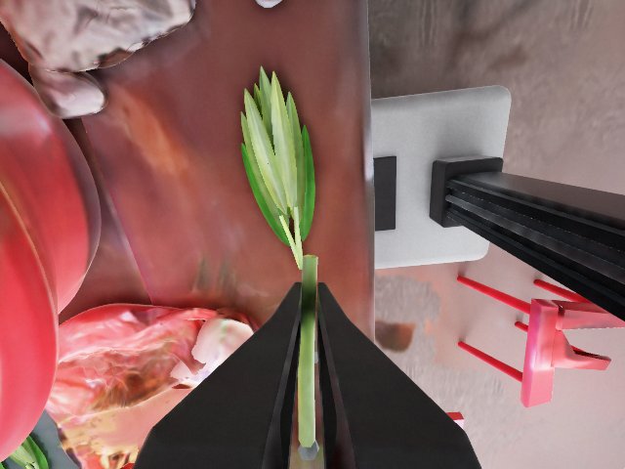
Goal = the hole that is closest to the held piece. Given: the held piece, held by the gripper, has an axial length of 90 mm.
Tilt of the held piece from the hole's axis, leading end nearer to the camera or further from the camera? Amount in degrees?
nearer, 9 degrees
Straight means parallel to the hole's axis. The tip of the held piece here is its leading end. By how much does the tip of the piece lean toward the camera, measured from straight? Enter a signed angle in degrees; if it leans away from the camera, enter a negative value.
9°
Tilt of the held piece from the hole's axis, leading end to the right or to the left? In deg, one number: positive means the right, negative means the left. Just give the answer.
-13
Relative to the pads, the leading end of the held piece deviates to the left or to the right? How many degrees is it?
0 degrees
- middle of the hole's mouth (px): [308, 448]
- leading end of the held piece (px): [306, 440]
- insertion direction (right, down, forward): [0.15, 0.92, 0.35]
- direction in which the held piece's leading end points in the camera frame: [-0.02, 0.99, 0.16]
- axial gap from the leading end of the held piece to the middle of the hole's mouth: 0.61 cm
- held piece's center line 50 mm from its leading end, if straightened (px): [287, 361]
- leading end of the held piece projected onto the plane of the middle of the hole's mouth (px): [308, 448]
